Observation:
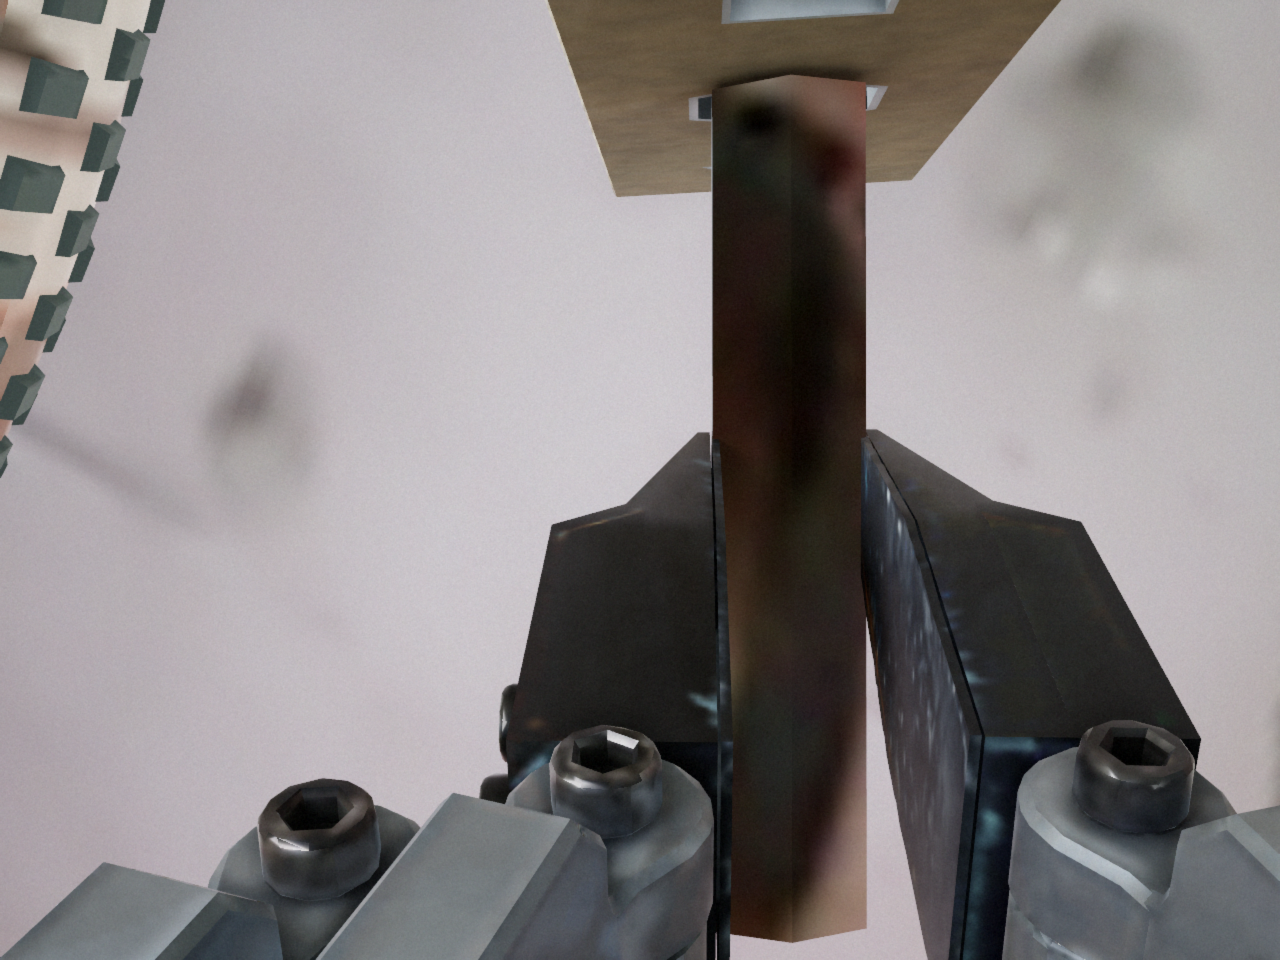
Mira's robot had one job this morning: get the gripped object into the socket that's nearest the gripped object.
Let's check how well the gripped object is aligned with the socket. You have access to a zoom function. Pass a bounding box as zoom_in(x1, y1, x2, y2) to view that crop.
zoom_in(460, 0, 1250, 790)
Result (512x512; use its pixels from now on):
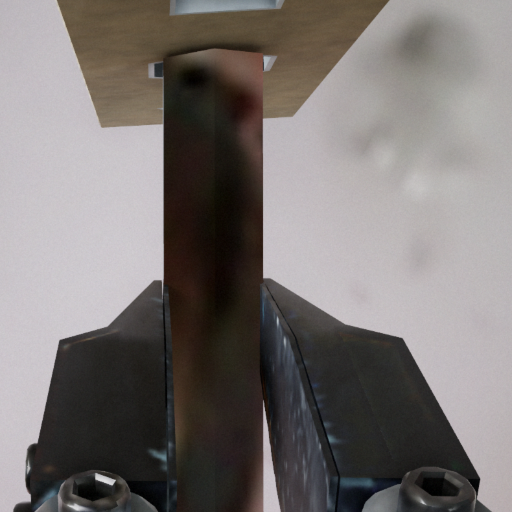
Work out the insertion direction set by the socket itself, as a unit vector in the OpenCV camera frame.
[-0.05, -1.00, -0.03]
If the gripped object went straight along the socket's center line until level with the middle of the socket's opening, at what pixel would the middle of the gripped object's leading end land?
(211, 57)
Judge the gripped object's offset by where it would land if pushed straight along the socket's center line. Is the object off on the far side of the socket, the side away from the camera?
No
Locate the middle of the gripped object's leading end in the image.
(211, 62)
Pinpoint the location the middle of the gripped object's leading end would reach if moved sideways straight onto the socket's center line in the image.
(211, 72)
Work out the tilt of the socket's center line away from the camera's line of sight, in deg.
77°
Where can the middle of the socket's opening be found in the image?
(210, 67)
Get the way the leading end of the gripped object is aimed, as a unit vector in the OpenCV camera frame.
[-0.04, -1.00, 0.01]
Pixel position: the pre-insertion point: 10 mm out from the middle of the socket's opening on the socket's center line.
(213, 136)
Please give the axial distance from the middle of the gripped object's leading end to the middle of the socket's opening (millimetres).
1 mm
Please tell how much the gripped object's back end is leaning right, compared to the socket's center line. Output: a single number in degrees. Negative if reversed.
-1
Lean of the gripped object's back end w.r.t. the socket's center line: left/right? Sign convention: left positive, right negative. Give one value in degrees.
1
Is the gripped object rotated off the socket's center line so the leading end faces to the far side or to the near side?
far side
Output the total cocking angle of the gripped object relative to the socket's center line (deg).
2°
